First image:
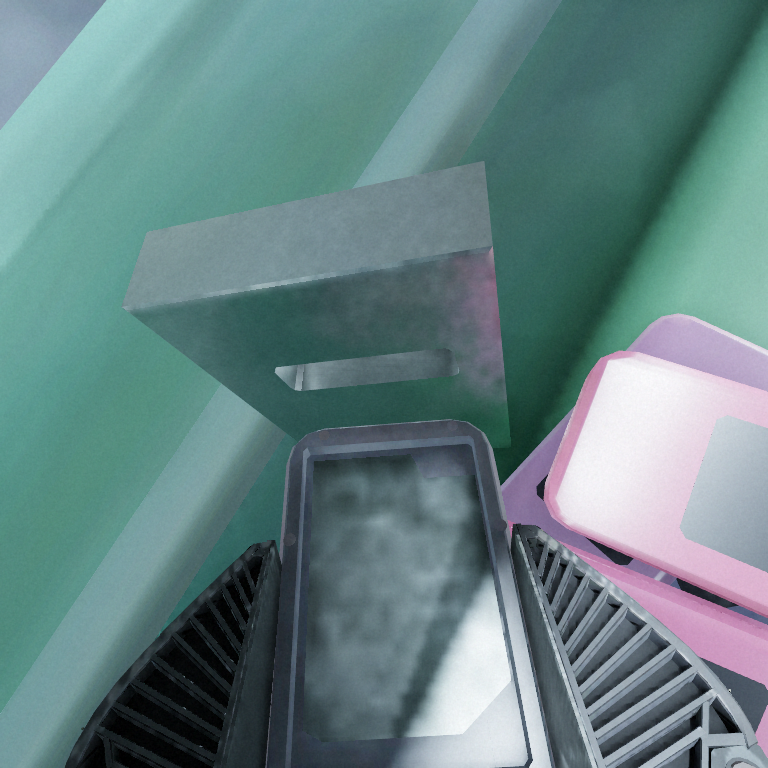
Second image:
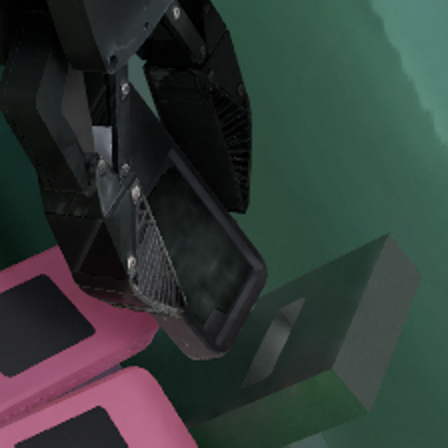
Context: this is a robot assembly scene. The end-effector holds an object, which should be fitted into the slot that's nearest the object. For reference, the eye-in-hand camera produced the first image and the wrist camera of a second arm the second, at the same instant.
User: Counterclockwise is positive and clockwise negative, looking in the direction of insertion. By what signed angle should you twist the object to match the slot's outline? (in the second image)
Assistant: +12°
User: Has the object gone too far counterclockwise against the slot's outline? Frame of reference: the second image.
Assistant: No
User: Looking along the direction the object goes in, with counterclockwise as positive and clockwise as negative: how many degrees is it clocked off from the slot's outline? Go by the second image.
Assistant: -12°
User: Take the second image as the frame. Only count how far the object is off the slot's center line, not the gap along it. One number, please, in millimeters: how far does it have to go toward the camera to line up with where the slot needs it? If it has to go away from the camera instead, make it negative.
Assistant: -4.2 mm
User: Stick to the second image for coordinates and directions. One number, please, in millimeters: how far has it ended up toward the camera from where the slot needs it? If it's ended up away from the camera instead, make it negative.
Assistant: +4.2 mm
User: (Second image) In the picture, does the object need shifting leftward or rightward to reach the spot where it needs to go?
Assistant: It needs shifting rightward.
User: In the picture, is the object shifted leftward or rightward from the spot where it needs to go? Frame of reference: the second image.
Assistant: It's shifted leftward.
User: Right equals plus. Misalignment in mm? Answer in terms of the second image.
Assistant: -6.0 mm
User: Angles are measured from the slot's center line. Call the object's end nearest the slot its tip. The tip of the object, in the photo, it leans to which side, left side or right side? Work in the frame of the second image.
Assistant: left
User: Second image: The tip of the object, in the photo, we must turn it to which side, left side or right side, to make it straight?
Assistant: right
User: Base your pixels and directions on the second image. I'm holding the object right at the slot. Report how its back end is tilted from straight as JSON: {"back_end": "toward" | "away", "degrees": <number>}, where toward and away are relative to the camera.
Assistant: {"back_end": "toward", "degrees": 10}
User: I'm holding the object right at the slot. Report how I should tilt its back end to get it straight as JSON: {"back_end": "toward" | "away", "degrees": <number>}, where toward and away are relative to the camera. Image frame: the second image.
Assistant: {"back_end": "away", "degrees": 10}
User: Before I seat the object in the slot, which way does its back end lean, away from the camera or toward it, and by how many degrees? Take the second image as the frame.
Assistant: Toward the camera, by 10 degrees.
